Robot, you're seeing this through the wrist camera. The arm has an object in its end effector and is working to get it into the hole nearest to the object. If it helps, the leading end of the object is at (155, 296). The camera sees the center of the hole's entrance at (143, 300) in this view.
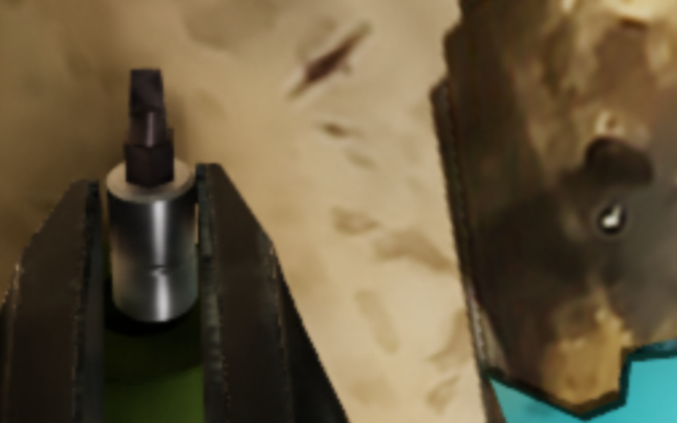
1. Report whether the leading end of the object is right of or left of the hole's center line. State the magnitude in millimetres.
1.7 mm right
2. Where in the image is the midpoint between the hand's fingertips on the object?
(150, 178)
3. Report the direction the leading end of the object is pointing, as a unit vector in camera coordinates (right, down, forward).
[0.02, 0.93, 0.35]
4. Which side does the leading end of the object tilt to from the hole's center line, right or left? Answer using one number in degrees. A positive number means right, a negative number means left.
0
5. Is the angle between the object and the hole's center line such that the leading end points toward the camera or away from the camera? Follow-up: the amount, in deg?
1° toward
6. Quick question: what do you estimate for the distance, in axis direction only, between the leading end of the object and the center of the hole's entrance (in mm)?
2.9
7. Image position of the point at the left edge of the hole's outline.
(90, 304)
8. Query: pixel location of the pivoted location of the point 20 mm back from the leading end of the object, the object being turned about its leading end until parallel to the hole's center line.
(149, 173)
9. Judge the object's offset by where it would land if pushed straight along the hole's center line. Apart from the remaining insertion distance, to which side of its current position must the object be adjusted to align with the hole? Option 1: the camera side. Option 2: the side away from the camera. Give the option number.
2
